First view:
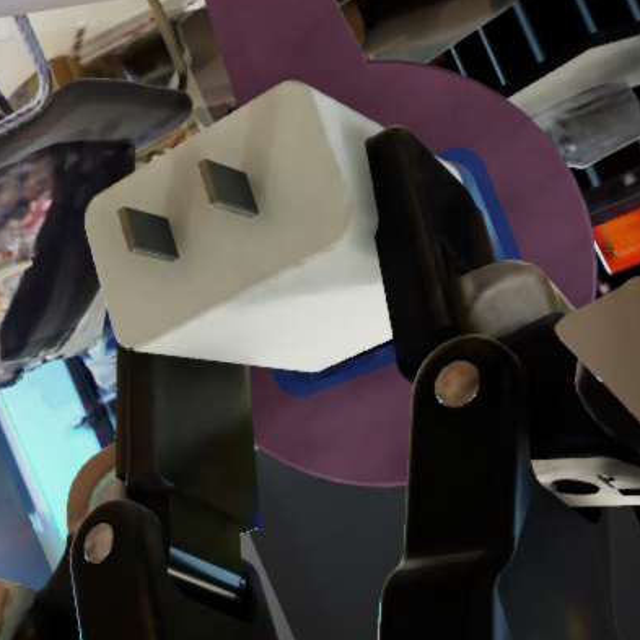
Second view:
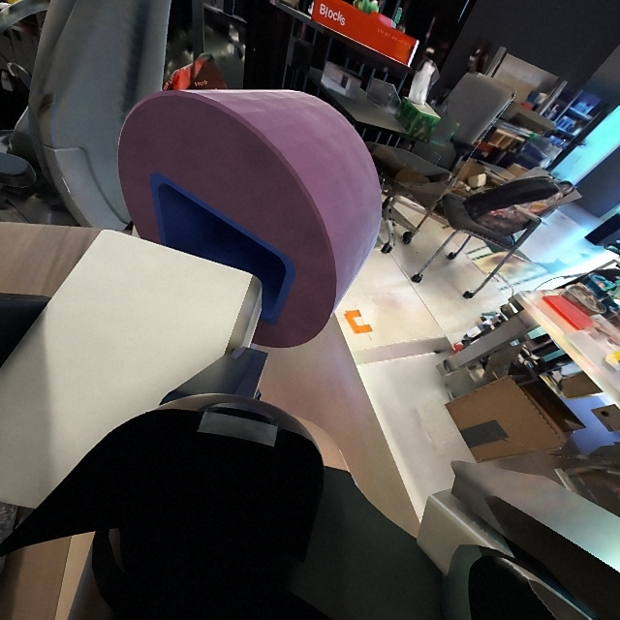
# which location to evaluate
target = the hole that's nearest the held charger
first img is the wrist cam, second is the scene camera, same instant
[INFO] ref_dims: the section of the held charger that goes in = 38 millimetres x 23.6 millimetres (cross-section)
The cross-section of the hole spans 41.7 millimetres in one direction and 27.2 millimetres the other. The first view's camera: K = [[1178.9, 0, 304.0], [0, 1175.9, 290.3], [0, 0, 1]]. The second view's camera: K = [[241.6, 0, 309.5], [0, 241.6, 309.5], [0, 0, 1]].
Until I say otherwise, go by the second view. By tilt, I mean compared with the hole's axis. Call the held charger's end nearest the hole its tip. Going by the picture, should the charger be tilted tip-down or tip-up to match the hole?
tip-down
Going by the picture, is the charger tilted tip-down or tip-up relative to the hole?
tip-up
